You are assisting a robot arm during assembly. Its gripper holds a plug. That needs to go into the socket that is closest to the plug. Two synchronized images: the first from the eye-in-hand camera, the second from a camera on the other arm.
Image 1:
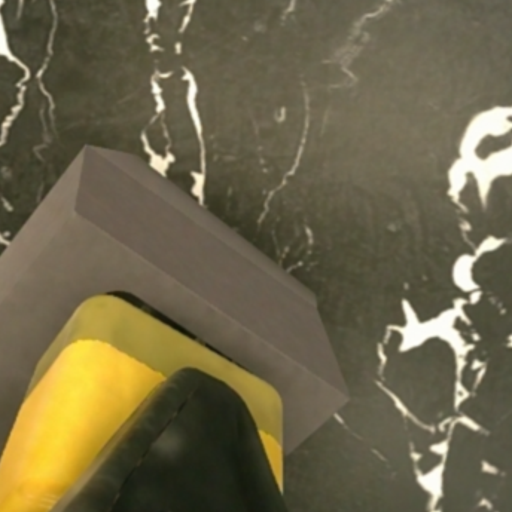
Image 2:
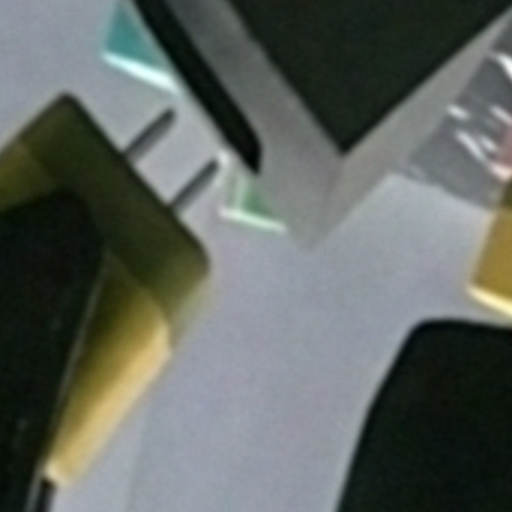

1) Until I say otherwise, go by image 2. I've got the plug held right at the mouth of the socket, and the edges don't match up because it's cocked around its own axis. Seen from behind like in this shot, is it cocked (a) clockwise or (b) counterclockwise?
b

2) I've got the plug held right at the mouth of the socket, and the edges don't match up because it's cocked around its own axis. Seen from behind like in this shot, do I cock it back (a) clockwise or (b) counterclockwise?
a

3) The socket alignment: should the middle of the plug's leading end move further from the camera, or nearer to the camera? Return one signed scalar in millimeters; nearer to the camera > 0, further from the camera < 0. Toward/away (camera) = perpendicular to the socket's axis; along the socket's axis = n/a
+11.6

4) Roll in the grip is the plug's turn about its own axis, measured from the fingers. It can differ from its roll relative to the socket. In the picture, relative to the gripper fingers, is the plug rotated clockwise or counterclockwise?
It's rotated counterclockwise.

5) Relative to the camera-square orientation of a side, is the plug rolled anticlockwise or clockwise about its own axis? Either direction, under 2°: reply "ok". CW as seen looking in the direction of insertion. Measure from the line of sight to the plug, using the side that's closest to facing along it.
anticlockwise

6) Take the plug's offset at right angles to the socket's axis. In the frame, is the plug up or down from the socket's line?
It's down from the line in the frame.

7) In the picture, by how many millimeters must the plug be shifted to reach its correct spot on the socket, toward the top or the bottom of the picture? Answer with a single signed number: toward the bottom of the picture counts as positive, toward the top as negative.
-10.2 mm

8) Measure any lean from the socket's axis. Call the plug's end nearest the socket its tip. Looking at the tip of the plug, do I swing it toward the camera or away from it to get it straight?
Toward

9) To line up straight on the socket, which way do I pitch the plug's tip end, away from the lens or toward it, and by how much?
Toward the lens, 10°

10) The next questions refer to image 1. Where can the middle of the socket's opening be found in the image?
(153, 377)

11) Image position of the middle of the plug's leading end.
(168, 328)

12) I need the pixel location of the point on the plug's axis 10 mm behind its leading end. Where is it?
(162, 360)

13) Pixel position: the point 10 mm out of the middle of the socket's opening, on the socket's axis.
(154, 406)

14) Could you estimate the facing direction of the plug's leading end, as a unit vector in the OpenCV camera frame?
[0.18, -0.55, 0.81]

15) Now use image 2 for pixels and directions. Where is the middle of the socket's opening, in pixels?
(189, 66)

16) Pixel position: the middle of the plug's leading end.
(195, 139)

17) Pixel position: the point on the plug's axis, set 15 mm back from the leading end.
(141, 193)

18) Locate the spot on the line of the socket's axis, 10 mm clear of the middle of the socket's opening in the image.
(148, 103)

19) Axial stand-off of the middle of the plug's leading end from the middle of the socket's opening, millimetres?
4.3 mm

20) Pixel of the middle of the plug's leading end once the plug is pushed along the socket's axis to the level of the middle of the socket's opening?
(212, 124)

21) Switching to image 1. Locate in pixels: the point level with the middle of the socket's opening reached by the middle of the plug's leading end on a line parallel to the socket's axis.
(167, 316)

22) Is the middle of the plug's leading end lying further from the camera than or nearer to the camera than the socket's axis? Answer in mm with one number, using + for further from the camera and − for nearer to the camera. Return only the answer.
-15.0

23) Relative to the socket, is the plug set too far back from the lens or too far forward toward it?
Too far forward toward the lens, 15.0 mm.
